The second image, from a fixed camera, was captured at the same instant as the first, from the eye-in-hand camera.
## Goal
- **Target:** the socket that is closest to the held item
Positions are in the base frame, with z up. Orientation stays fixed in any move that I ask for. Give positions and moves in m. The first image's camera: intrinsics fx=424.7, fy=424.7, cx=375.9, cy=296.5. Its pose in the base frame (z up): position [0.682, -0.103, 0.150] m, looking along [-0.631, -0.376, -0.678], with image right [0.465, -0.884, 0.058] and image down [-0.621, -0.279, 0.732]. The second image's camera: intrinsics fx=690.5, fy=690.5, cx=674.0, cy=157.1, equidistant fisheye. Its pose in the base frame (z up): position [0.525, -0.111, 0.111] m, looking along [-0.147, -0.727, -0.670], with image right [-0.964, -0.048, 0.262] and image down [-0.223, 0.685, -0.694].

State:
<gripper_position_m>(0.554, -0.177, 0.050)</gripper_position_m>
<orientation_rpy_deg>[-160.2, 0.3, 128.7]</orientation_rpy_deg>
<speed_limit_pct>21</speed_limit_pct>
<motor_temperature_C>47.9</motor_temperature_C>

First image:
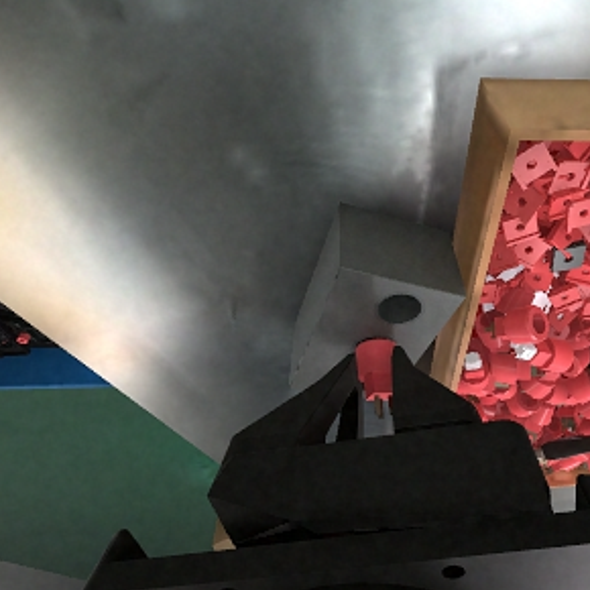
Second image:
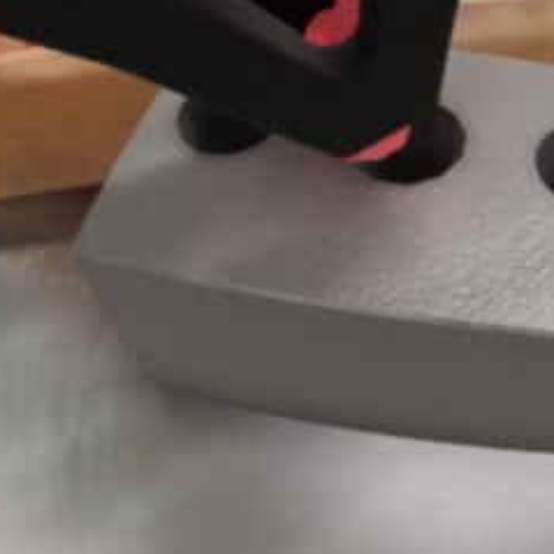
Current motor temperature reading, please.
47.9 C
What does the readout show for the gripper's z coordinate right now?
0.050
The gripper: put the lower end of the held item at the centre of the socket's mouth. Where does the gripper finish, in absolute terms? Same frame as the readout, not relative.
(0.547, -0.181, 0.046)
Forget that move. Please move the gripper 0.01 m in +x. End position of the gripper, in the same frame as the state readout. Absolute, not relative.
(0.564, -0.177, 0.050)
